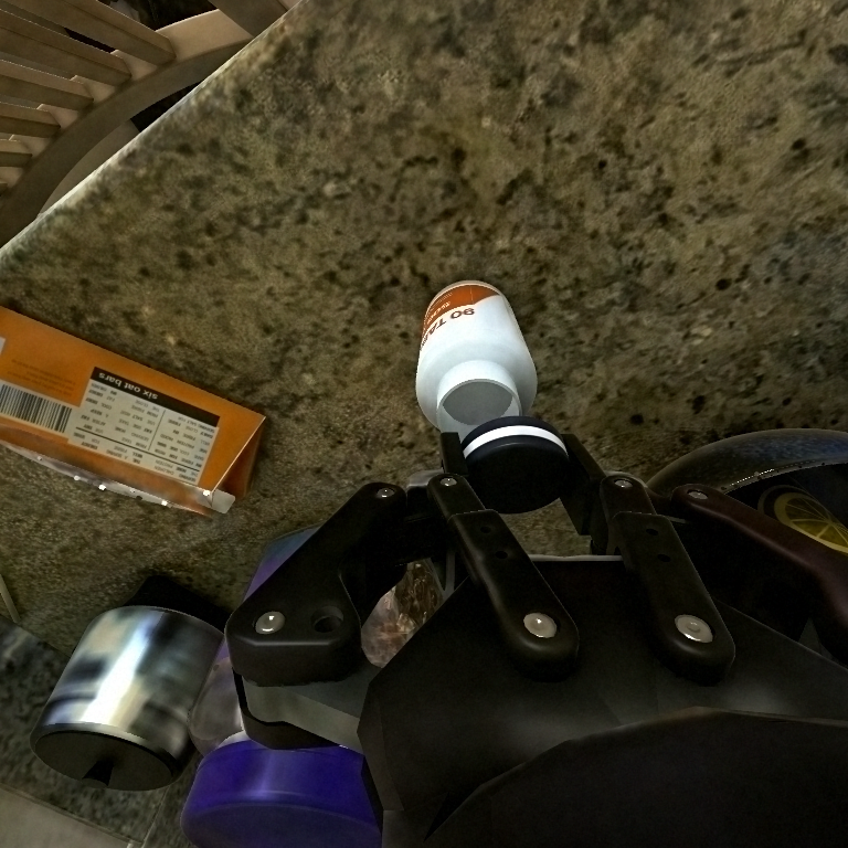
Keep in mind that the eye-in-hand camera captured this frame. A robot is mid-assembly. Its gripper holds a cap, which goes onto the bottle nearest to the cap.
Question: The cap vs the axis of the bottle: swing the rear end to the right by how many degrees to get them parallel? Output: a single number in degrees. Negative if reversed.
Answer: 0
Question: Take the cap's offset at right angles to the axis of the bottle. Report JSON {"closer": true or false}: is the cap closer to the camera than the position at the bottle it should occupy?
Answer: {"closer": false}
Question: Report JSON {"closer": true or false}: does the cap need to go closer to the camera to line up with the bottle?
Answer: {"closer": true}
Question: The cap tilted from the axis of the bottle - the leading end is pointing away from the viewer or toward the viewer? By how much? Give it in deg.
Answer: toward, 12°
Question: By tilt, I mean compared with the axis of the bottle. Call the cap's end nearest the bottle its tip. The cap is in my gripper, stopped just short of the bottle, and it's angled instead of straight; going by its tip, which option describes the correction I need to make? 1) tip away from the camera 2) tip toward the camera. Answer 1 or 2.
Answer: 1
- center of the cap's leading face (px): (510, 453)
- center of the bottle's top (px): (479, 416)
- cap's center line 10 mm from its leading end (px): (513, 473)
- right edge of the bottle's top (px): (522, 409)
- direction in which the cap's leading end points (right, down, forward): [0.00, -0.69, 0.72]
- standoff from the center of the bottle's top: 4 mm
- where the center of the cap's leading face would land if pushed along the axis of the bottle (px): (508, 447)
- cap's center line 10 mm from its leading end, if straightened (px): (513, 469)
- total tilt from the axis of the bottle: 12°
